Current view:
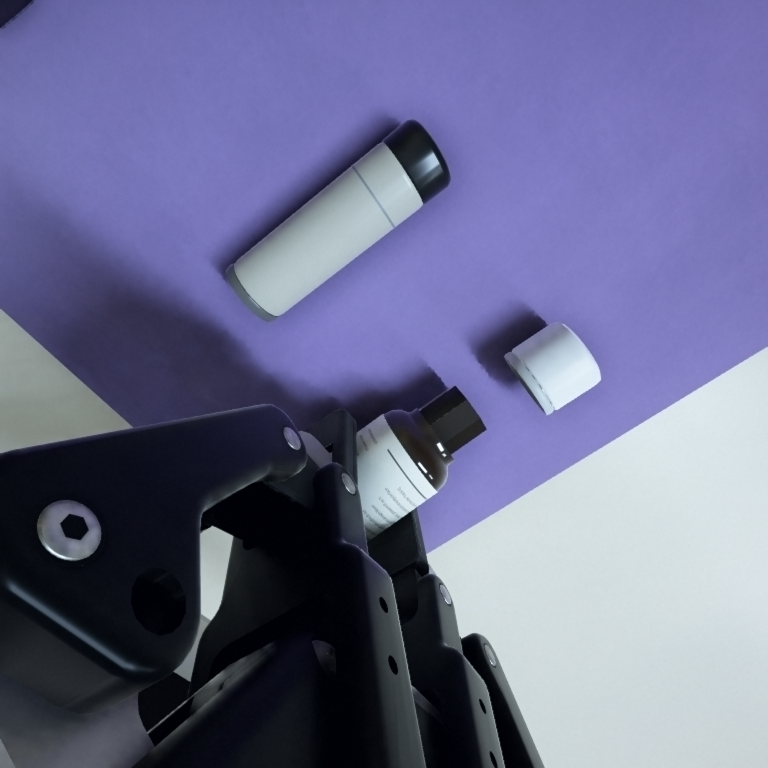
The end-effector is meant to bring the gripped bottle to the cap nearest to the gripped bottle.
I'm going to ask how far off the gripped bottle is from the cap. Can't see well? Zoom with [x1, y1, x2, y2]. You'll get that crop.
[330, 240, 620, 530]
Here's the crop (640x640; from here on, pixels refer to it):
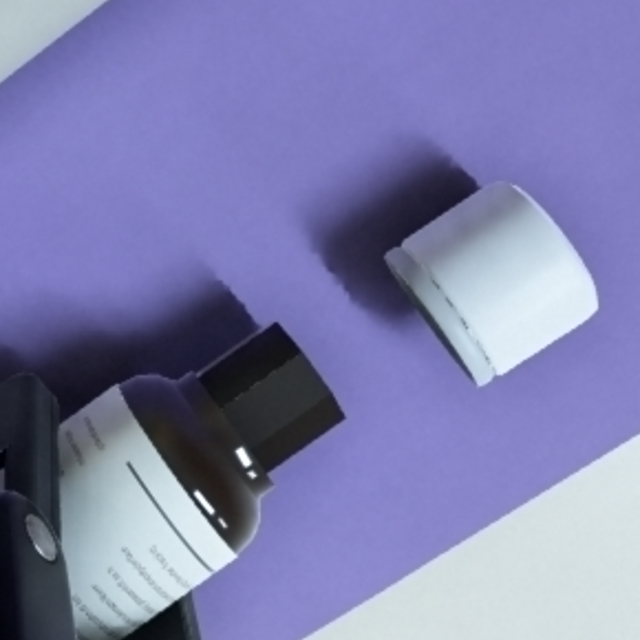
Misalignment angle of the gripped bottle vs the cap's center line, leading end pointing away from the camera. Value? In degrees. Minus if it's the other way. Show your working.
If it were straight, the gripped bottle would be seen about 94° from end-on
It's seen about 84° from end-on
Its tail end leans 94 - 84 = 10° toward the camera, so its leading end points away from the camera
Answer: +10
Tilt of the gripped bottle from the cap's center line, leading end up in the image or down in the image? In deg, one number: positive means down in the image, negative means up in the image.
-2
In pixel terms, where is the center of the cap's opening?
(430, 320)
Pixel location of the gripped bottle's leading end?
(308, 367)
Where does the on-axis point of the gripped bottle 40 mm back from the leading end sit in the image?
(67, 539)
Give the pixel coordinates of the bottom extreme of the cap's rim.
(473, 381)
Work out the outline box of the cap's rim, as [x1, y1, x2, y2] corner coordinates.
[388, 262, 473, 380]
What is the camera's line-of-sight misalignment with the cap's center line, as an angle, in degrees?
87 deg
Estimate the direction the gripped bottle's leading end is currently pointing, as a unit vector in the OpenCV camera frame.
[0.81, -0.58, -0.03]
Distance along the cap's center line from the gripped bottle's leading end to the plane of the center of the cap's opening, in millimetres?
16.7 mm
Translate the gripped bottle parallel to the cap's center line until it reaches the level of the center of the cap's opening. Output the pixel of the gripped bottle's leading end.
(414, 297)
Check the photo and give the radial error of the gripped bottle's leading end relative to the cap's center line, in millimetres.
4.7 mm
